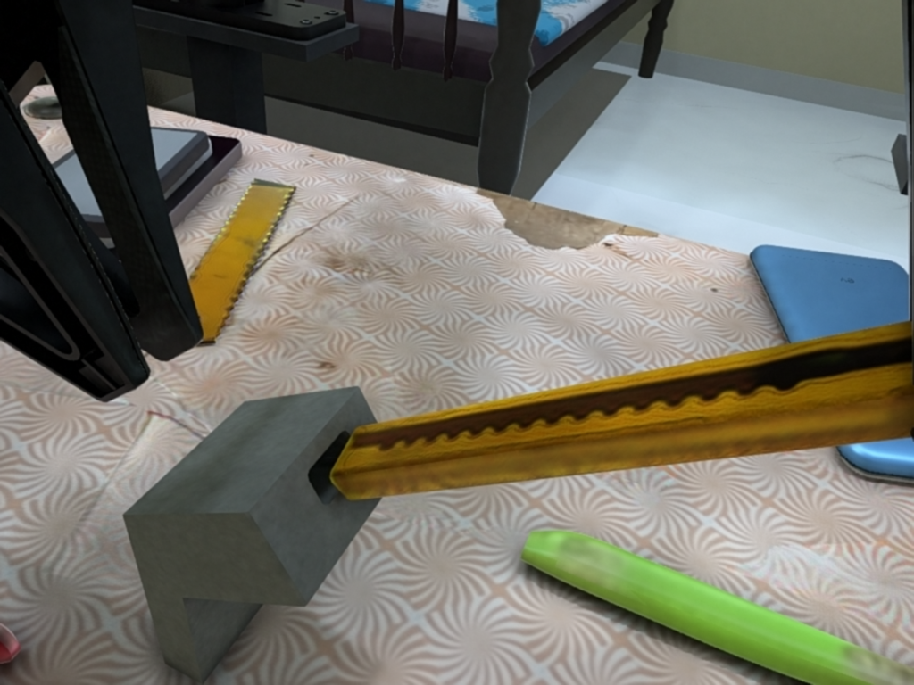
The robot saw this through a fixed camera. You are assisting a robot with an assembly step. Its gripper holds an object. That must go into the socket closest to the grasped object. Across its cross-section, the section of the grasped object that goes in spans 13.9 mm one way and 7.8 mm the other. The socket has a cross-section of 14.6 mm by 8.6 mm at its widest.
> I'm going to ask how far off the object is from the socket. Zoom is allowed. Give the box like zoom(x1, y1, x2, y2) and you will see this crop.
zoom(270, 300, 610, 640)
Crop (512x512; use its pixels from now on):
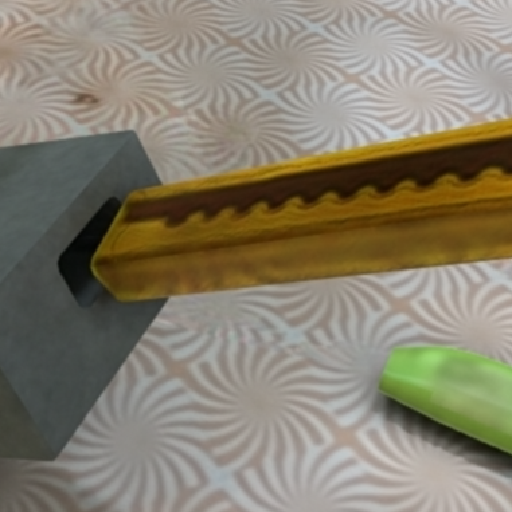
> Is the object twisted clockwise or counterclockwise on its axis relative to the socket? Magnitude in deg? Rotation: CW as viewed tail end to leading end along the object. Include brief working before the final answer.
Across its leading end, its midline runs from (105, 226) to (140, 265)
Matched to the socket, that would run from (108, 222) to (137, 268)
So it's rolled about 10° counterclockwise
=> 10° counterclockwise
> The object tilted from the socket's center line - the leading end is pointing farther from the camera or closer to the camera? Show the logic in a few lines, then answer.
Leading end at (123, 246)
50 mm back along its center line: (460, 194)
If it were straight, that would be at (477, 223)
The difference has a component of 12.8 px closer to the camera
At about 3.74 px/mm, that's 12.8 / 3.74 = 3.4 mm
Its tail end leans asin(3.4 / 50) = 4° that way, so its leading end points farther from the camera
=> farther
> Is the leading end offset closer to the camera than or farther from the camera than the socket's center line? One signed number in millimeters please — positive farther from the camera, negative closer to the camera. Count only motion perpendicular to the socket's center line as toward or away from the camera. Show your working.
Leading end at (123, 246), socket at (99, 251)
Gap along the axis ≈ 1.5 mm
Pushed straight in, it lands at (114, 246)
Its miss has a component of 14.7 px farther from the camera
Scale that way ≈ 5.15 px/mm
Offset = 14.7 / 5.15 = 2.9 mm
=> 2.9
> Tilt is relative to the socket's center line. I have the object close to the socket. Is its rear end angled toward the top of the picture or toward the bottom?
Top
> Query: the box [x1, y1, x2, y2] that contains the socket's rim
[53, 191, 141, 315]
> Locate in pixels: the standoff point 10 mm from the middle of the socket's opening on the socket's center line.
(159, 247)
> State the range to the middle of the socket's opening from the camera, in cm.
14.6 cm
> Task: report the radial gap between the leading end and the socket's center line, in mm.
2.9
